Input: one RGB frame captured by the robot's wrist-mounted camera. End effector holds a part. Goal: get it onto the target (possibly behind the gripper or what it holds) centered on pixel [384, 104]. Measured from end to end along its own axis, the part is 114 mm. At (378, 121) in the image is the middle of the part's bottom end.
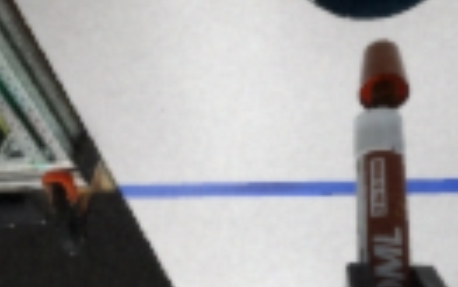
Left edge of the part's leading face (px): (353, 123)
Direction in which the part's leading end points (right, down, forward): [0.03, -0.94, 0.33]
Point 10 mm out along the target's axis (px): (385, 123)
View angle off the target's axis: 42°
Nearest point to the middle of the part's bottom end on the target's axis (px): (385, 115)
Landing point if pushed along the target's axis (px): (377, 110)
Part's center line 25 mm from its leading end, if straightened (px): (380, 173)
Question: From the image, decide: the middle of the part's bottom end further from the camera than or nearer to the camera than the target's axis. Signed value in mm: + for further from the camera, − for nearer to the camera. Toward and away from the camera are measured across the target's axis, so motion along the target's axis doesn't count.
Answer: +2
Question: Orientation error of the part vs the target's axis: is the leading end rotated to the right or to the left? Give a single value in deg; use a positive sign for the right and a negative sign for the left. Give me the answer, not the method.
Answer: +1
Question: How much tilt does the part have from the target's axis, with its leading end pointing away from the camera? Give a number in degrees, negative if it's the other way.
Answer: -14
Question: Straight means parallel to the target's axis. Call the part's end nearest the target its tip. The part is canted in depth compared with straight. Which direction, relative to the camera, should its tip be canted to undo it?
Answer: Away from the camera
